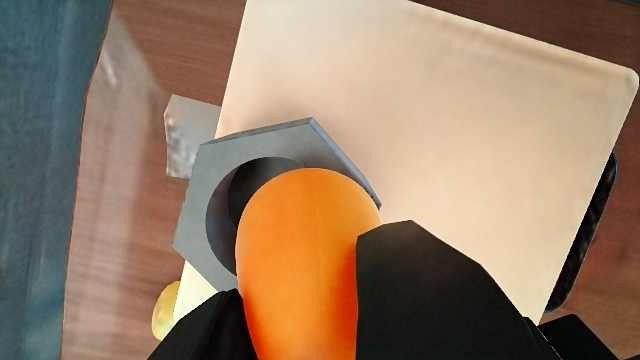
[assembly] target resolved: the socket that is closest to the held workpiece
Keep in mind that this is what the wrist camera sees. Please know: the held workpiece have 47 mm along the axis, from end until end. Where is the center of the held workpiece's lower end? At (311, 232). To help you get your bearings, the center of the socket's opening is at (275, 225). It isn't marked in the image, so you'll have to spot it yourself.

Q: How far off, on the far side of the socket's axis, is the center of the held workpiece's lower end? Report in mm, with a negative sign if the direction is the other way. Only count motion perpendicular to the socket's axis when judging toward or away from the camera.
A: -2
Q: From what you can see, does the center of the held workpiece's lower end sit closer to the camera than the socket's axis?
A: Yes
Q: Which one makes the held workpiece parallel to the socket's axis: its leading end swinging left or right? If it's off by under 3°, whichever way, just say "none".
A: Right
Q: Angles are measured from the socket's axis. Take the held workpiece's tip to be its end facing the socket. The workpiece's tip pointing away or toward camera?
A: toward
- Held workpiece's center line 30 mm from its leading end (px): (319, 318)
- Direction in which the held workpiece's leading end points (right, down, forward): [-0.07, -0.42, 0.91]
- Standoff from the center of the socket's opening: 6 mm
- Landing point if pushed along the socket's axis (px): (312, 225)
